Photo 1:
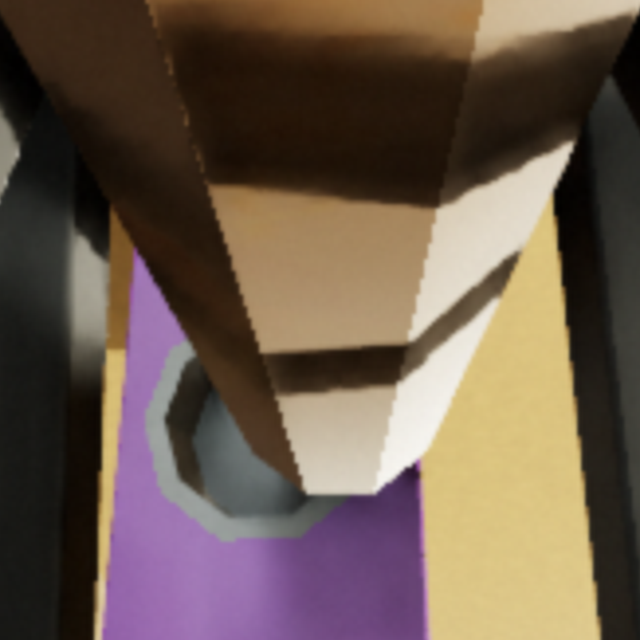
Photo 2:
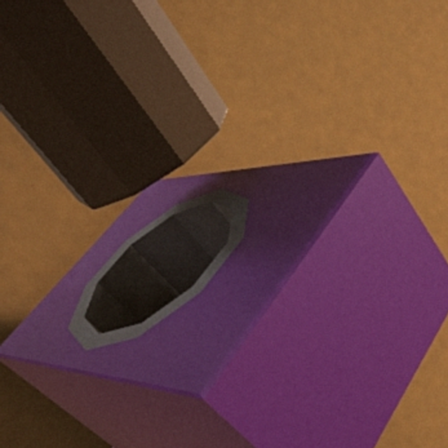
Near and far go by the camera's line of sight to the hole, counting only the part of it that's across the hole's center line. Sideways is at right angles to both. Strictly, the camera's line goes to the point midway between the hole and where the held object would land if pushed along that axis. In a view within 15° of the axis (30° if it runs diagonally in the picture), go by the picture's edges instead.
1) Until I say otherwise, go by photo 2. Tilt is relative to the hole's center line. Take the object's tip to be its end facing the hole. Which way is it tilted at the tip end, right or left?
left
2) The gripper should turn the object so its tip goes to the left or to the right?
So the tip goes to the right.
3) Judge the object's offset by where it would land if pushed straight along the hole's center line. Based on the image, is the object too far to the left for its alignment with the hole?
No
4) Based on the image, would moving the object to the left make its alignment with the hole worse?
No
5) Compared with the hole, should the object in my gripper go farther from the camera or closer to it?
It should go closer to the camera.
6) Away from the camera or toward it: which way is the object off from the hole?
away
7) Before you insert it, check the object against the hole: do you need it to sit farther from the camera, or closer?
Closer
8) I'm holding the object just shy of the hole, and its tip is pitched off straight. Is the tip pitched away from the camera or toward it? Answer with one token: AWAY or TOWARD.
TOWARD
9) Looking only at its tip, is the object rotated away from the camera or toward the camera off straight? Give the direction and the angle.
Toward the camera, 3°
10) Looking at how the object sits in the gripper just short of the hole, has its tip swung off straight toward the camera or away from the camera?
Its tip has swung 3° toward the camera.
